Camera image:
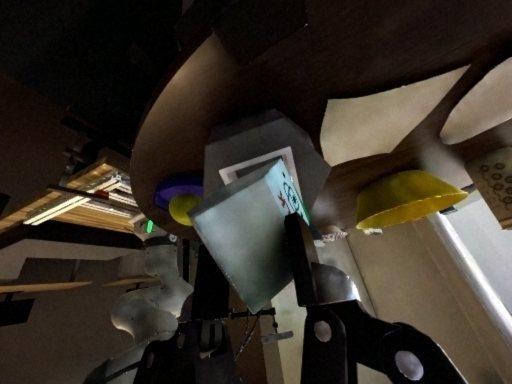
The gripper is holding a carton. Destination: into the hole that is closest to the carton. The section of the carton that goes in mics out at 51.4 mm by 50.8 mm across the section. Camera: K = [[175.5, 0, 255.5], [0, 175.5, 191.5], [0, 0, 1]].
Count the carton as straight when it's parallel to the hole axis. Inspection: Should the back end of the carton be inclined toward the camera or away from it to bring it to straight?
The back end should be inclined 17° away from the camera.
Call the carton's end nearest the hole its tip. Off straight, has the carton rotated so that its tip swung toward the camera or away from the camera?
Away from the camera
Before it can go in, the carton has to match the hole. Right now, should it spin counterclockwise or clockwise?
clockwise
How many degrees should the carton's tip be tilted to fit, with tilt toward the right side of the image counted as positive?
-17°
